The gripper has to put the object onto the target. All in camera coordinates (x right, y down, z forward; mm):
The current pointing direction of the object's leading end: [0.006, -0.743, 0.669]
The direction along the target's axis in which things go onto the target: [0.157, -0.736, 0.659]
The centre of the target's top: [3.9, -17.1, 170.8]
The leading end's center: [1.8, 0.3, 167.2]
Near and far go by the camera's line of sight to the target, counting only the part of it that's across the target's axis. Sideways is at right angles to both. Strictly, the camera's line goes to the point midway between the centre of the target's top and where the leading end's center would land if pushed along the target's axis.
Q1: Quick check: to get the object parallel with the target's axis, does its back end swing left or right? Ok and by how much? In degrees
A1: Left, 9°
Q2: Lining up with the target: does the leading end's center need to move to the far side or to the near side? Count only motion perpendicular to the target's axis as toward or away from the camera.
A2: Near side
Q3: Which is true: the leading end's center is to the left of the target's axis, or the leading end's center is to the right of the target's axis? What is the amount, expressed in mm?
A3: Right, 1.5 mm
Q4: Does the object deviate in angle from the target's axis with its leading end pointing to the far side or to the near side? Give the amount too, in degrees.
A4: Far side, 1°
